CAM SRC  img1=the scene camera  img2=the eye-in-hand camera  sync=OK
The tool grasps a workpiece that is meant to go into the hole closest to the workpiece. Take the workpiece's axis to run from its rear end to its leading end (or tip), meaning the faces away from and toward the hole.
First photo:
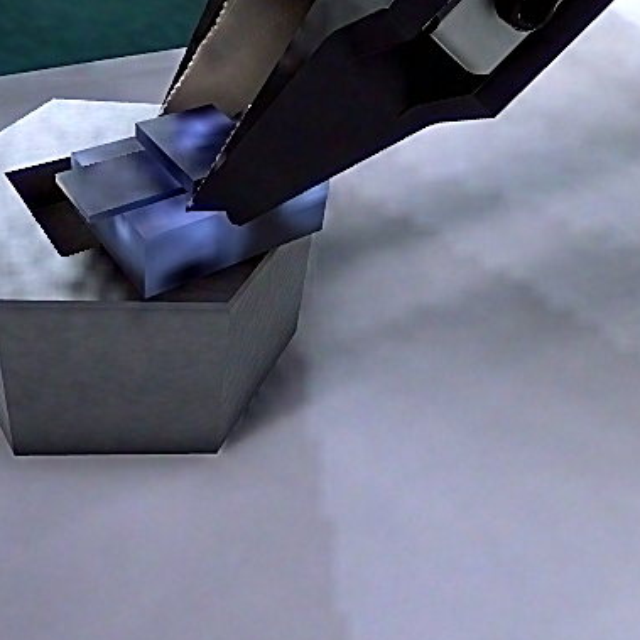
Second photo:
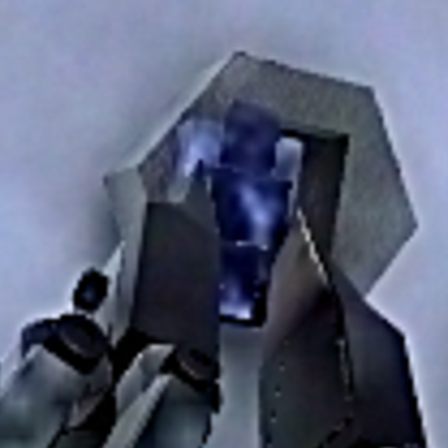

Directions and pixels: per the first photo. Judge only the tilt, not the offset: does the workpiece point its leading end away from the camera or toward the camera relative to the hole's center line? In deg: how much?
0°
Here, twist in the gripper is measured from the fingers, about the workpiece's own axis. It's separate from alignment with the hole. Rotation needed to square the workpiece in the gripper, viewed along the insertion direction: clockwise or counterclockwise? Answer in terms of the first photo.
Clockwise
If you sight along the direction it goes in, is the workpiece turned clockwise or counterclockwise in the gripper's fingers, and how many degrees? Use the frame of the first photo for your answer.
Counterclockwise, 17 degrees
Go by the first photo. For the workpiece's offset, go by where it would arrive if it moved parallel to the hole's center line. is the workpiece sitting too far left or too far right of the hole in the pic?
too far right
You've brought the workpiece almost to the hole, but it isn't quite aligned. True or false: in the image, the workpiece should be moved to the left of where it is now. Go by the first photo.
True
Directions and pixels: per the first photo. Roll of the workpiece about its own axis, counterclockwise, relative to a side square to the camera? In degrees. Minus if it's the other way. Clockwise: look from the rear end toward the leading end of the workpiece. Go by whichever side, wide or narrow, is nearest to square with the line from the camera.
32
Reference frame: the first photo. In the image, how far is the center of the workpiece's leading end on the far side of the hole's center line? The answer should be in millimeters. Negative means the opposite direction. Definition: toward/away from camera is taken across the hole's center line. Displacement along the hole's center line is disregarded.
-8
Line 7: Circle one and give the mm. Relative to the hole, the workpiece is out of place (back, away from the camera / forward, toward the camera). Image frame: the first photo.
Forward, toward the camera, 8 mm
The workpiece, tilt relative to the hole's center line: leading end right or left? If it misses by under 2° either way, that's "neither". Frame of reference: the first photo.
neither
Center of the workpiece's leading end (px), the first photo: [199, 220]
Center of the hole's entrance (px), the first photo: [127, 185]
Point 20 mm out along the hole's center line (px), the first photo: [126, 52]
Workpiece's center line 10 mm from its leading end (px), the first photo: [202, 156]
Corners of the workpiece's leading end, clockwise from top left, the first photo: [75, 210], [242, 159], [321, 229], [144, 298]
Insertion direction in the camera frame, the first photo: [-0.12, 0.80, 0.59]
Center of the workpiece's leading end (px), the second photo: [219, 211]
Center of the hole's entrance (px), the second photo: [286, 198]
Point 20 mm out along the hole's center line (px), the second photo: [335, 191]
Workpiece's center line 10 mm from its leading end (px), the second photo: [240, 208]
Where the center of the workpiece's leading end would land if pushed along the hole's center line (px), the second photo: [218, 211]
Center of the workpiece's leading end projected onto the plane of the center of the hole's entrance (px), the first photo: [199, 222]
